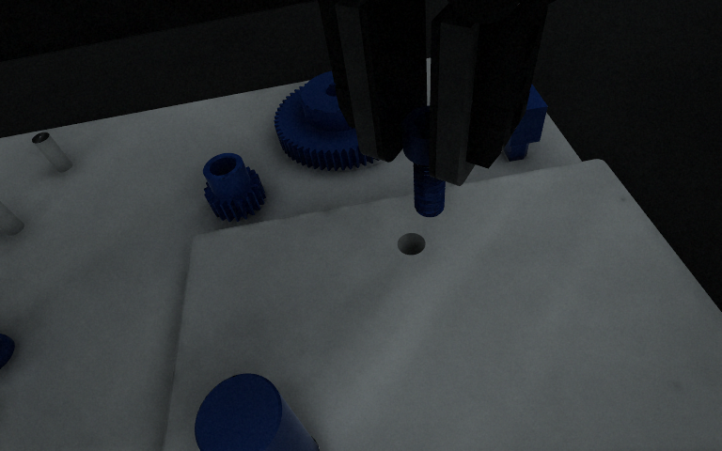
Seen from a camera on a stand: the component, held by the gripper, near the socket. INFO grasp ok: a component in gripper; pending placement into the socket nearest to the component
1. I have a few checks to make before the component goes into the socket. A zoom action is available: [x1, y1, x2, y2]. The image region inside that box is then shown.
[280, 110, 510, 340]
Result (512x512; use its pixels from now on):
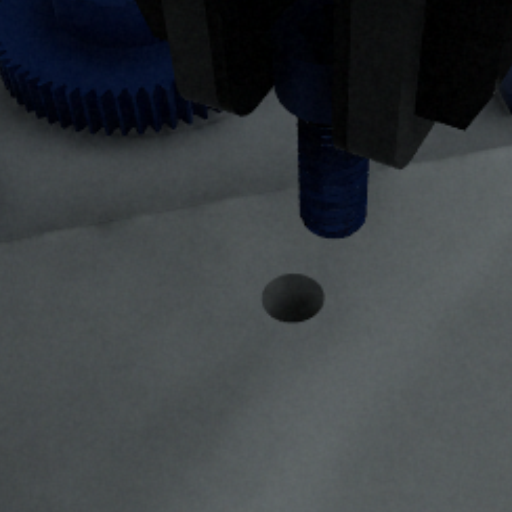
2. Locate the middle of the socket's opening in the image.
[292, 297]
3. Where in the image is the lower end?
[332, 214]
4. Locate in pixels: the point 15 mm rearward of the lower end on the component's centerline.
[331, 124]
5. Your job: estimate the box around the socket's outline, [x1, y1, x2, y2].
[261, 273, 323, 321]
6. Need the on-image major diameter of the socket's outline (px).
62 px
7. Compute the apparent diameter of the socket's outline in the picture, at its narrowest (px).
48 px
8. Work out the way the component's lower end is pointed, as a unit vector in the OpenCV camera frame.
[0.12, 0.64, 0.75]
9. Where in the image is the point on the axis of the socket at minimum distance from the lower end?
[286, 182]
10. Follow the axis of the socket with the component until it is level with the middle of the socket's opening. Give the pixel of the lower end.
[333, 328]
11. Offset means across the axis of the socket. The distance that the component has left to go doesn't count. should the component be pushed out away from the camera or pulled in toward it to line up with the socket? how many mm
pushed out away from the camera, 5.9 mm
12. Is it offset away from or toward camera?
Toward
